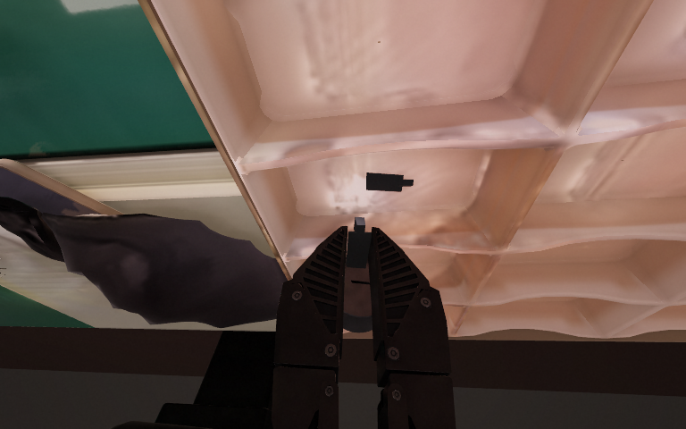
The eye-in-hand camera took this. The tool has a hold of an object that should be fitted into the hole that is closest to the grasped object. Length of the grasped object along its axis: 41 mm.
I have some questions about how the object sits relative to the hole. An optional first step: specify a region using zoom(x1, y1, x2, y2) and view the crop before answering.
zoom(310, 200, 410, 300)
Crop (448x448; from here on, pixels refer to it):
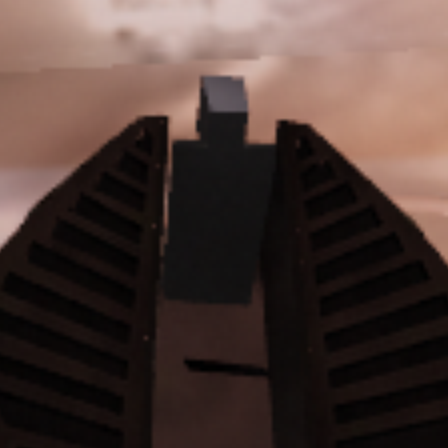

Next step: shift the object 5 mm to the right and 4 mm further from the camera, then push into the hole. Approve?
No. Tilt the object's back end 11° nearer to the camera, pivoting on its leading end. Then make that move, and push it straight in.
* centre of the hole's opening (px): (226, 368)
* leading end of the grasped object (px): (205, 304)
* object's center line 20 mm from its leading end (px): (216, 205)
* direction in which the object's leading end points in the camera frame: [-0.05, 0.84, 0.53]
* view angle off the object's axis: 45°
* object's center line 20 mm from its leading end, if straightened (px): (216, 225)
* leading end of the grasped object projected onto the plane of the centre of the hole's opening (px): (194, 384)
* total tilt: 11°
